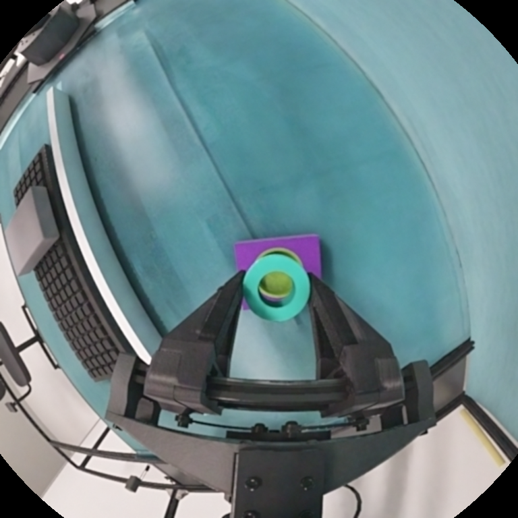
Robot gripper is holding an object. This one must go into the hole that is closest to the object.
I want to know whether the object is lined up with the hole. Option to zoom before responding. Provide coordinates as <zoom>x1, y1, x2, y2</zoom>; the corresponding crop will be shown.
<zoom>220, 200, 340, 320</zoom>
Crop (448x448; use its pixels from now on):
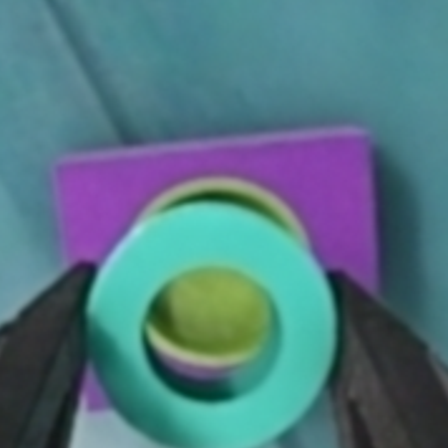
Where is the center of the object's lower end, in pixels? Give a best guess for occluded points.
(207, 316)
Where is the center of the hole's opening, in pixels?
(216, 274)
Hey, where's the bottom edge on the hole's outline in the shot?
(215, 356)
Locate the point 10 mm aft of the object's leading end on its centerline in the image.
(209, 325)
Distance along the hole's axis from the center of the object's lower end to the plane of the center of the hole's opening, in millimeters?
Hard to tell from nearly end-on: probably 49 to 72 mm. A side view would help.
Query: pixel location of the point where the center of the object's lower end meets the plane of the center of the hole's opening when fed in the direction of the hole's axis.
(201, 252)
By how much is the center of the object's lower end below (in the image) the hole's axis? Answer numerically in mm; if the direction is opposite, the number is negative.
-5.8
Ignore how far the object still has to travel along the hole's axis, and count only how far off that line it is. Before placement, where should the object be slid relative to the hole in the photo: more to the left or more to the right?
It should be slid more to the right.
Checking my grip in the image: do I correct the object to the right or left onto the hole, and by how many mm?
Right, 4.1 mm
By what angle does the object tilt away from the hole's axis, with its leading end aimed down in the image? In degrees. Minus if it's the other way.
7
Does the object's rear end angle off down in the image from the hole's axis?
No
